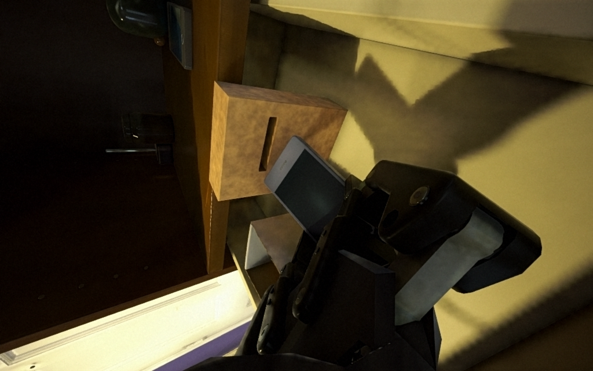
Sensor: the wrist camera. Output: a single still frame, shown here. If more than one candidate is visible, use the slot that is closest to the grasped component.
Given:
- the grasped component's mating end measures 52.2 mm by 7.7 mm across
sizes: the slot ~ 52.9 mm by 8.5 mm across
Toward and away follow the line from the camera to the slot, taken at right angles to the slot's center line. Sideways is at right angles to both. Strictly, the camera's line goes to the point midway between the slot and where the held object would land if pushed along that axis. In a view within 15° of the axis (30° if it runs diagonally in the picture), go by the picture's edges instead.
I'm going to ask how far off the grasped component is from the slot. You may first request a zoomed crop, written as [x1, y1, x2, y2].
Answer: [220, 80, 380, 240]
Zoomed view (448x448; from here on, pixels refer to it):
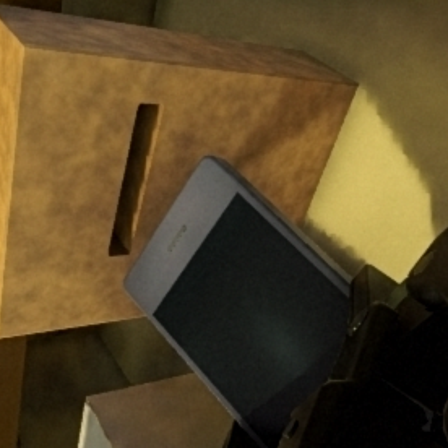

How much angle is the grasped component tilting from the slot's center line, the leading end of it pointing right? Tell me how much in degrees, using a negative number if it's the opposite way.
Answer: -3

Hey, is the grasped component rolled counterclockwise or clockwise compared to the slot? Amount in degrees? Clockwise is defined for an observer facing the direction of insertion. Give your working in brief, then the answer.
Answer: Across its leading end, its midline runs from (126, 281) to (211, 153)
Matched to the slot, that would run from (142, 277) to (195, 153)
So it's rolled about 17° clockwise
=> Clockwise, 17°

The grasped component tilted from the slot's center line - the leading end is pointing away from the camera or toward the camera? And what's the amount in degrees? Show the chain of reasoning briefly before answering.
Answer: If it were straight, the grasped component would be seen about 44° from end-on
It's seen about 61° from end-on
Its rear end leans 61 - 44 = 17° away from the camera, so its leading end points toward the camera
=> Toward, 17°

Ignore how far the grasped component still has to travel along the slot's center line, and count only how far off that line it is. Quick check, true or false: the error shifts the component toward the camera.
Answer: False

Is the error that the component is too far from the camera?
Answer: Yes

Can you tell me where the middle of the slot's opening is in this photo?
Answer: (133, 185)

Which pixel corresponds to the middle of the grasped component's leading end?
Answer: (166, 220)

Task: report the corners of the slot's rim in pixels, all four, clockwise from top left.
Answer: (138, 102), (164, 104), (129, 254), (107, 256)

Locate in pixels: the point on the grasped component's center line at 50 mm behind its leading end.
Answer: (277, 335)

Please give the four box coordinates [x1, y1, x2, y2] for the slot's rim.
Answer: [107, 102, 164, 256]

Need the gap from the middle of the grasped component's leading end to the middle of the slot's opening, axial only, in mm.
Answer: 13.8 mm

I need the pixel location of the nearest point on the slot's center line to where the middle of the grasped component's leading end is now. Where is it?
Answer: (153, 208)

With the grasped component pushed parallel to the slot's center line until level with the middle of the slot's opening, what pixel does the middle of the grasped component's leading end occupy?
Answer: (147, 198)

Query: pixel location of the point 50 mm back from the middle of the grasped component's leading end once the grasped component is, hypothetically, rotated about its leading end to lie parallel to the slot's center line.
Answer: (256, 323)
